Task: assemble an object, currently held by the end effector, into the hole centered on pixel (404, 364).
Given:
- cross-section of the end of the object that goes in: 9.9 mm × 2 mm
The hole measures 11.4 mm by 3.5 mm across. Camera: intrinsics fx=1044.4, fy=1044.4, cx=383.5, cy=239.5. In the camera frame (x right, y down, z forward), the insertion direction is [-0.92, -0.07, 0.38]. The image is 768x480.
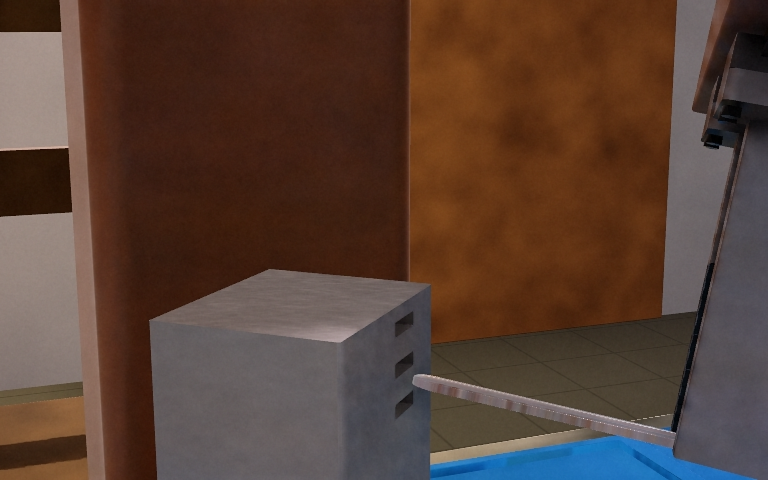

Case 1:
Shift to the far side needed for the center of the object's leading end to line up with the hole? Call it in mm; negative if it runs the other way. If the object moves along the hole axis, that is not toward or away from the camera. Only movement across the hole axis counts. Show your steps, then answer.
Leading end at [413, 378], hole at [404, 364]
Gap along the axis ≈ 1.7 mm
Pushed straight in, it lands at [406, 377]
Its miss has a component of 3.5 px to the far side
Scale that way ≈ 1.5 px/mm
Offset = 3.5 / 1.5 = 2.3 mm
=> -2.3
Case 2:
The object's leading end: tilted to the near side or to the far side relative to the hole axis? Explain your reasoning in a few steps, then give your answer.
If it were straight, the object would be seen about 70° from end-on
It's seen about 80° from end-on
Its back end leans 80 - 70 = 10° to the far side, so its leading end points to the near side
=> near side
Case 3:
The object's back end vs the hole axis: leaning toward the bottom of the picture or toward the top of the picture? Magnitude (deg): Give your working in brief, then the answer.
Leading end at [413, 378]
50 mm back along its center line: [630, 429]
If it were straight, that would be at [631, 407]
The difference has a component of 23.4 px toward the bottom of the picture
At about 4.65 px/mm, that's 23.4 / 4.65 = 5.0 mm
Its back end leans asin(5.0 / 50) = 6° that way, so its leading end points toward the top of the picture
=> 6° down
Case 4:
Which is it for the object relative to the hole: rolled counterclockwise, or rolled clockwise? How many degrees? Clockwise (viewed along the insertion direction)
11° clockwise
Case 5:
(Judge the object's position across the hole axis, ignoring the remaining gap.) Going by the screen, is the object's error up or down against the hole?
The error is down on the screen.
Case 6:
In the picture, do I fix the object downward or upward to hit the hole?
Fix it upward in the picture.
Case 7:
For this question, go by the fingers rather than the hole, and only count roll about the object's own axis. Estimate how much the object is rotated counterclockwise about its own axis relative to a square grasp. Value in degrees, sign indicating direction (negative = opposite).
+2
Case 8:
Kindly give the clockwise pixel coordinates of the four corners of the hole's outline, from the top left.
[395, 364], [413, 350], [413, 364], [395, 379]
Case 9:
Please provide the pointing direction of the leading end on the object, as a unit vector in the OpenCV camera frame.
[-0.95, -0.19, 0.23]
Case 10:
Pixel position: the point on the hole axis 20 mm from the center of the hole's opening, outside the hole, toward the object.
[487, 375]
